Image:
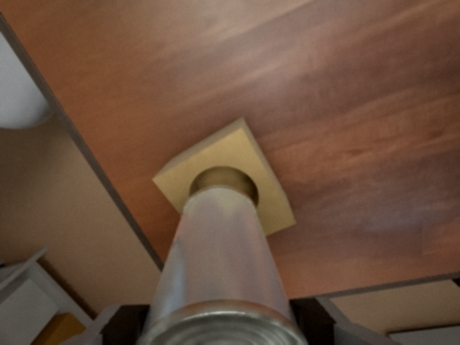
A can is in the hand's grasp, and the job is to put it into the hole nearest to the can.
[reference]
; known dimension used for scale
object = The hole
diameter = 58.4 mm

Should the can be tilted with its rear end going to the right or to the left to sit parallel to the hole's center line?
left

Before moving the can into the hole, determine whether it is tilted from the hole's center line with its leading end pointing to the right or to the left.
left

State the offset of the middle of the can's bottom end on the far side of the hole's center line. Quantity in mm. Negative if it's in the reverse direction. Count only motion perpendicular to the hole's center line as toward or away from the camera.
-0.1

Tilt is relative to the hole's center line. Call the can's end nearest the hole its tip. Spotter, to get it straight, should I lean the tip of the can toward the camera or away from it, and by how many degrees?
Toward the camera, 8°

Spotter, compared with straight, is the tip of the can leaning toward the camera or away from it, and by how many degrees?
Away from the camera, 8°

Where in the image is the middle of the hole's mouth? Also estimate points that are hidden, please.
[223, 198]

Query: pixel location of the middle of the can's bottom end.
[219, 220]

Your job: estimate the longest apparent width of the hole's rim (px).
70

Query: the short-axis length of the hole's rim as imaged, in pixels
60

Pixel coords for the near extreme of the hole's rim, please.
[229, 166]

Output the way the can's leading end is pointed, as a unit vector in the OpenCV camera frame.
[-0.05, -0.30, 0.95]

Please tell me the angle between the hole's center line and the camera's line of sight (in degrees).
32

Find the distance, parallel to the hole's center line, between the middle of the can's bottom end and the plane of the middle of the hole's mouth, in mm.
29.6 mm

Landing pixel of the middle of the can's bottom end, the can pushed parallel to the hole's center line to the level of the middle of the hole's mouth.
[223, 198]

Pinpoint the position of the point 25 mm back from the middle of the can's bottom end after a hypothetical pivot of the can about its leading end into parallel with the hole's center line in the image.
[214, 246]
